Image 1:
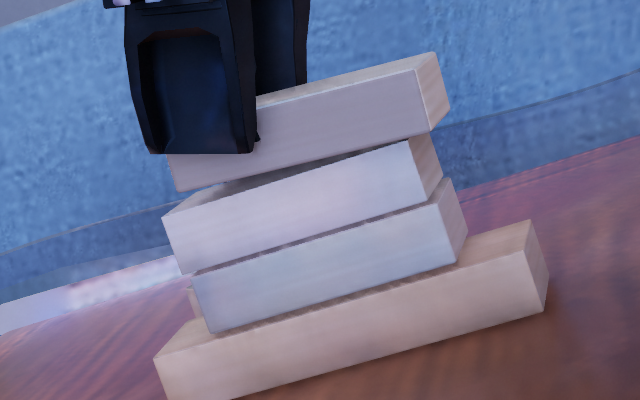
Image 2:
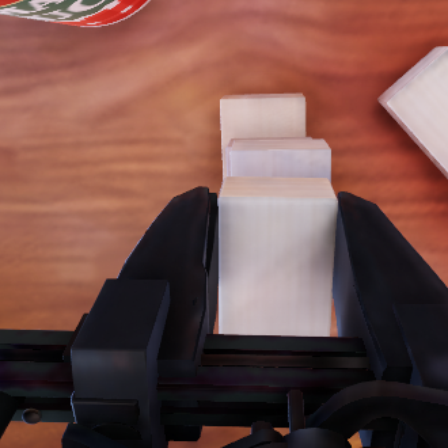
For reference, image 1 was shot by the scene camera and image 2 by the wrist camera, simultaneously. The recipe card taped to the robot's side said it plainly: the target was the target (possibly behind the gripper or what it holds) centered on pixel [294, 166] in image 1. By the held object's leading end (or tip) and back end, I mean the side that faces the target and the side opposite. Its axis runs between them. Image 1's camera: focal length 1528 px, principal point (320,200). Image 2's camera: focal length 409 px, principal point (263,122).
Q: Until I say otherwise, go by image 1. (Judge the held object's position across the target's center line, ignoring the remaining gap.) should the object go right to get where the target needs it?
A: no
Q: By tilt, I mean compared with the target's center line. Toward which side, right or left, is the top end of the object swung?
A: right
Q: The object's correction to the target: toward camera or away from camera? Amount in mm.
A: Away from camera, 4 mm.
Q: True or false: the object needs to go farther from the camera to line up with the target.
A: True
